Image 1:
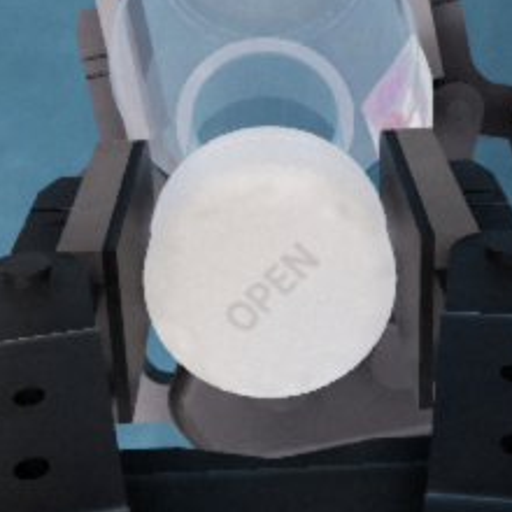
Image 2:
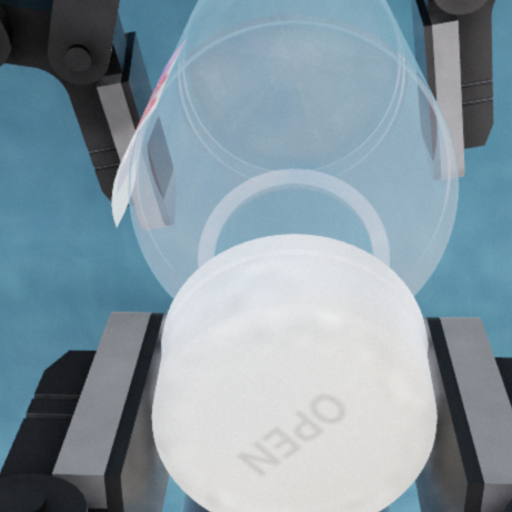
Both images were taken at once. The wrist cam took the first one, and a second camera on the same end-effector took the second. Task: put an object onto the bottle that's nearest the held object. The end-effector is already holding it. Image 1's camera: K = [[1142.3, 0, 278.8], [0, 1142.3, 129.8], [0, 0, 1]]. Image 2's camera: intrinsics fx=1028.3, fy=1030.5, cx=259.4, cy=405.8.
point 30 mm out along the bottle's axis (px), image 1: (268, 205)
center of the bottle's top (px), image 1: (266, 126)
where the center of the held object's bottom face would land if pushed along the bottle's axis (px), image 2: (293, 248)
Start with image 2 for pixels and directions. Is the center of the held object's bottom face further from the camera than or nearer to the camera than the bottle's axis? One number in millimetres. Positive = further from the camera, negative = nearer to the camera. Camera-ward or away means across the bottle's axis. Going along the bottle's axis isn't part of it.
-2.8
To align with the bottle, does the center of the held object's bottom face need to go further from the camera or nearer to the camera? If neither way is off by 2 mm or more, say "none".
further
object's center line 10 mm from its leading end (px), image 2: (293, 399)
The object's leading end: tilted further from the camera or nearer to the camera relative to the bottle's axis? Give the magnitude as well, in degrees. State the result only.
7° nearer
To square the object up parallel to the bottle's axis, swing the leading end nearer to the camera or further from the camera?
further
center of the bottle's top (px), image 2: (292, 265)
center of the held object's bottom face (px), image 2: (293, 351)
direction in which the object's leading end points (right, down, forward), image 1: [-0.02, -0.28, 0.96]
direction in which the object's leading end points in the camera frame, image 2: [0.03, -0.60, 0.80]
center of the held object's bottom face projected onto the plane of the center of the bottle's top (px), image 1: (266, 141)
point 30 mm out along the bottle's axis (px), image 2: (293, 353)
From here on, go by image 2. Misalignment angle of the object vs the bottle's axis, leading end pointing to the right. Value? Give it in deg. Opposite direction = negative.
0
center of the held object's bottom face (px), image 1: (269, 238)
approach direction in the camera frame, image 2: [0.03, -0.50, 0.86]
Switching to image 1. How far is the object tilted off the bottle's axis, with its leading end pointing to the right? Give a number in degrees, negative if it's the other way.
0
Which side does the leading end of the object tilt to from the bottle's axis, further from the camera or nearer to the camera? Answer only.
further
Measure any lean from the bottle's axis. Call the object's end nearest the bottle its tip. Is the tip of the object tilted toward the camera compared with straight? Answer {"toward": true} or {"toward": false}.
{"toward": false}
